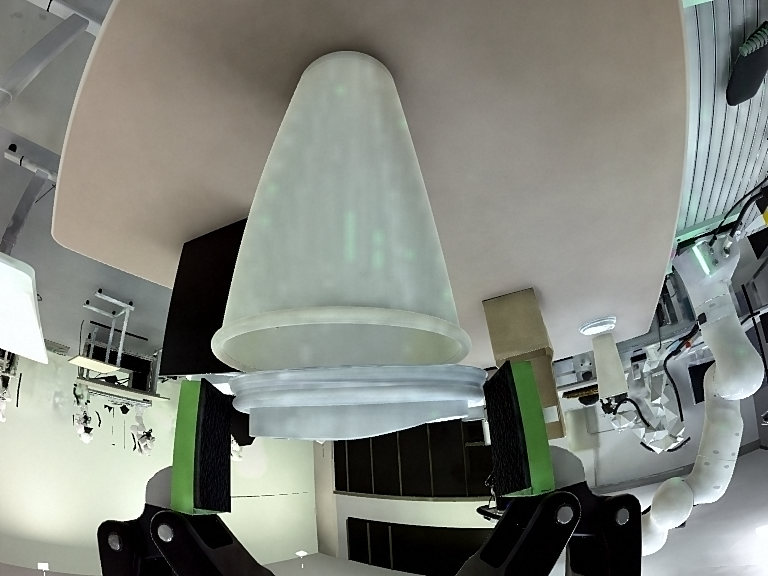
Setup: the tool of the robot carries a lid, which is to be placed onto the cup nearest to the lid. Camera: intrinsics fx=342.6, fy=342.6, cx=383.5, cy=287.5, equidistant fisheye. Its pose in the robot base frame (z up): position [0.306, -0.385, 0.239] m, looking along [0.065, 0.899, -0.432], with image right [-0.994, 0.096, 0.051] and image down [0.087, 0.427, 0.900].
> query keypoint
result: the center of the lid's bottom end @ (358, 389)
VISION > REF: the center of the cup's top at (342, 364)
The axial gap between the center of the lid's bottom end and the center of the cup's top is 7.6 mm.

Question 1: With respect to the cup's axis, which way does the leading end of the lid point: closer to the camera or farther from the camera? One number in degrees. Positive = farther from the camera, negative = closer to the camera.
-1
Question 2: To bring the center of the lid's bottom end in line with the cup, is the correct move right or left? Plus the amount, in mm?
left, 5.5 mm
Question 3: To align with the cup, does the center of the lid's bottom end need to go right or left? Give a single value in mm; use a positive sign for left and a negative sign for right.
+5.5
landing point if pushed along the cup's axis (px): (357, 368)
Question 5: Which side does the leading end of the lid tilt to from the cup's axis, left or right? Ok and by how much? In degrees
left, 1°
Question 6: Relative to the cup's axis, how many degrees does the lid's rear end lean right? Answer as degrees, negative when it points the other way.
+1
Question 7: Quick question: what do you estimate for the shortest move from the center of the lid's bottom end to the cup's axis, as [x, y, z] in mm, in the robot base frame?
[4.0, -8.5, 0.0]
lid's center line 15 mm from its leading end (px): (360, 429)
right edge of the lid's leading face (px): (479, 380)
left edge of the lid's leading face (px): (234, 388)
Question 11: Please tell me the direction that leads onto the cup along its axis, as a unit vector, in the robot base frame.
[0.00, 0.00, -1.00]
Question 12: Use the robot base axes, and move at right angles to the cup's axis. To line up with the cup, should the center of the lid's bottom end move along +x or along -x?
+x
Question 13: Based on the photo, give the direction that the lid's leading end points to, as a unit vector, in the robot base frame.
[0.01, -0.03, -1.00]
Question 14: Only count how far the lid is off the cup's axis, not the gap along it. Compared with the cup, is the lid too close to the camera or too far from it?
Too far
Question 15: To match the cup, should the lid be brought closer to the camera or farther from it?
Closer
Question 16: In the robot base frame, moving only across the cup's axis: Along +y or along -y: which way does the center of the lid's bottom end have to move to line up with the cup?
-y
